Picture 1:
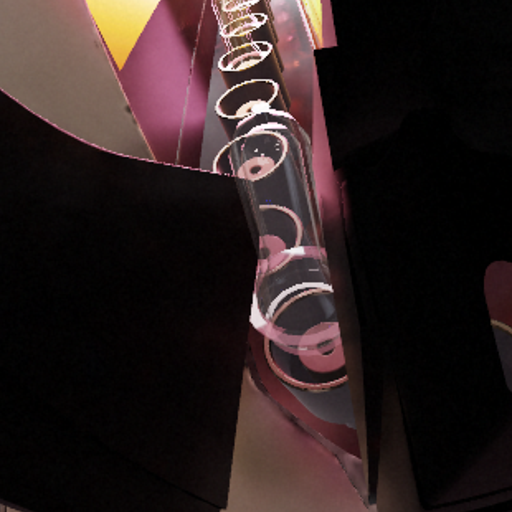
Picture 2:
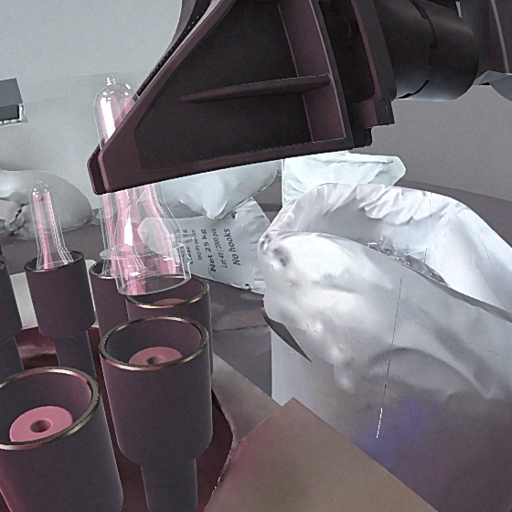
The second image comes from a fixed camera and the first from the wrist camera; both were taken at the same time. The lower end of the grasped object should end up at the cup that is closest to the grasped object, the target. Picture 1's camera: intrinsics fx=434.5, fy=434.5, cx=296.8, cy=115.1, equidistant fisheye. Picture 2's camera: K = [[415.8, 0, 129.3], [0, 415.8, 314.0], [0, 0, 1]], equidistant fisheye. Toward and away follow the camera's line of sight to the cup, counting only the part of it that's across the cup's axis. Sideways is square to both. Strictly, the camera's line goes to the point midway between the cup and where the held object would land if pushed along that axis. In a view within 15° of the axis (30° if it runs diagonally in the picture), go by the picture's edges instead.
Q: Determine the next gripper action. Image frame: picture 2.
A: Swing the grasped object's top 4° right and 7° toward the camera, pivoting on its bottom. Shift the grasped object 3 mm left and 2 mm toward the camera. Then push it straight in.

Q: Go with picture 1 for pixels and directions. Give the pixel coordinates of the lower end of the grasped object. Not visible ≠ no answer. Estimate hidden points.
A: (309, 317)

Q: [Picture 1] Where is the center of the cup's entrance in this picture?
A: (319, 336)

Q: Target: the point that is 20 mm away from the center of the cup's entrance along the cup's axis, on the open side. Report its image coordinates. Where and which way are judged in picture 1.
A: (303, 307)

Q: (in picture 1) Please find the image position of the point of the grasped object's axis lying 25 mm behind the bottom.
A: (296, 265)

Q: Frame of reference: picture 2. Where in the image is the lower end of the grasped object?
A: (154, 283)

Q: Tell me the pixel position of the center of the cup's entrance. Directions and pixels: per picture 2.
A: (153, 338)

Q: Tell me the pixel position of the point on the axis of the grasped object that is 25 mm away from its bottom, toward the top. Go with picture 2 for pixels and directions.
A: (139, 210)

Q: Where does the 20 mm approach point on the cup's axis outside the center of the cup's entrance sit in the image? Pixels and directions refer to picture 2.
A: (146, 285)

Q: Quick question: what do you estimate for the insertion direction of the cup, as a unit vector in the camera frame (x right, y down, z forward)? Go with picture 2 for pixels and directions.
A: [0.14, 0.90, 0.41]

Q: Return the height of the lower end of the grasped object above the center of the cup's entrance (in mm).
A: 20

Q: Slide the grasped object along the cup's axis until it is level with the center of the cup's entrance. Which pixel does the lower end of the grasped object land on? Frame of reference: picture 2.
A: (160, 334)

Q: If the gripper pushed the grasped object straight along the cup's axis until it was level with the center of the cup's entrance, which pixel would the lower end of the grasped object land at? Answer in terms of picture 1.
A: (324, 344)

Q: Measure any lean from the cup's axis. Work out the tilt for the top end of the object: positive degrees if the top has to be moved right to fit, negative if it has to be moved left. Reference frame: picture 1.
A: -8°

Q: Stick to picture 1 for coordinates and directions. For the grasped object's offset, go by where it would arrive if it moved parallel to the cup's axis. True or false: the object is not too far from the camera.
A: True

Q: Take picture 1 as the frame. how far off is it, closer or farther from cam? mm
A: closer, 4 mm
